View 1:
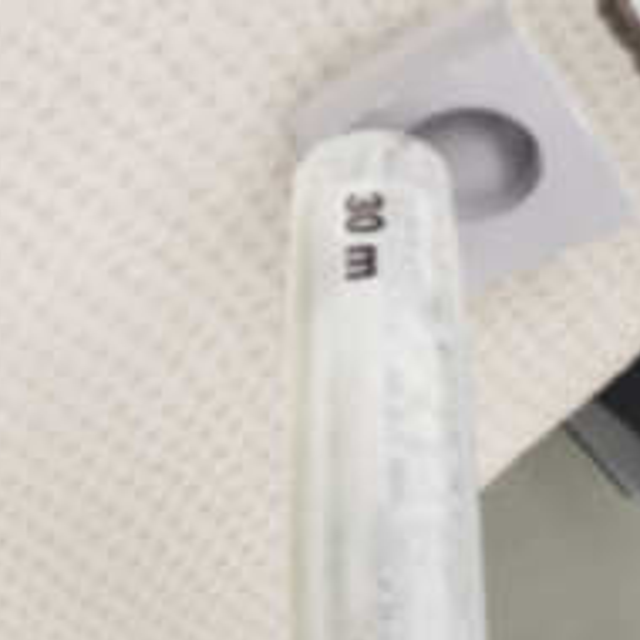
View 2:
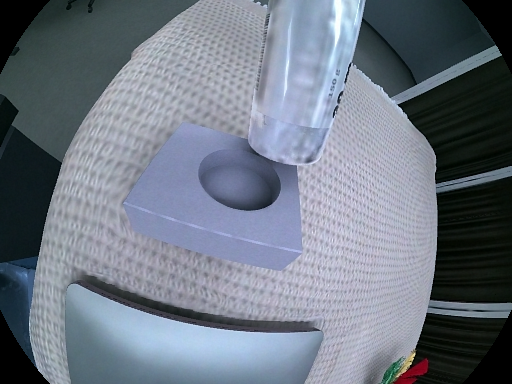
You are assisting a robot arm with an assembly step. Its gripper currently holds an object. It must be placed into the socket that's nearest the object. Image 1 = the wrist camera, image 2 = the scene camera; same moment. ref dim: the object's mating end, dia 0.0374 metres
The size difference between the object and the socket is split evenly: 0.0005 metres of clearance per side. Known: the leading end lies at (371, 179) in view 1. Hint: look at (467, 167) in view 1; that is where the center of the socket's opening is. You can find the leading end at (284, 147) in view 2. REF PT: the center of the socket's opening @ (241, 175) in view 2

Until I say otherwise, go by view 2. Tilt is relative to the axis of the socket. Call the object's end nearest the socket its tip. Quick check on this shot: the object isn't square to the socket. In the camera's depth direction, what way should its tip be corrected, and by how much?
Away from the camera, 6°

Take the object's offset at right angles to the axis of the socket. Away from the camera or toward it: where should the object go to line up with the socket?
Toward it

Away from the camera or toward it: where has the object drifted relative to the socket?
Away from it

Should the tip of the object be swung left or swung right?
It should be swung left.

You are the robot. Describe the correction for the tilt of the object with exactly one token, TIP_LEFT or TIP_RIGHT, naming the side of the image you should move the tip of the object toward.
TIP_LEFT
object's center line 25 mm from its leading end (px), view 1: (373, 252)
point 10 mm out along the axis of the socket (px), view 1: (471, 187)
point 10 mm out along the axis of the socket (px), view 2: (246, 158)
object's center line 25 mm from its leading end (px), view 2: (296, 98)
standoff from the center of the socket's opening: 10.5 mm
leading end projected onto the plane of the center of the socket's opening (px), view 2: (277, 162)
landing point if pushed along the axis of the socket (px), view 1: (370, 158)

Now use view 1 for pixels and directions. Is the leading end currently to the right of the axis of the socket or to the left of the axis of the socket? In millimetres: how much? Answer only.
left, 23.7 mm

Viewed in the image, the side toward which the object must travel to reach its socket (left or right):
Right
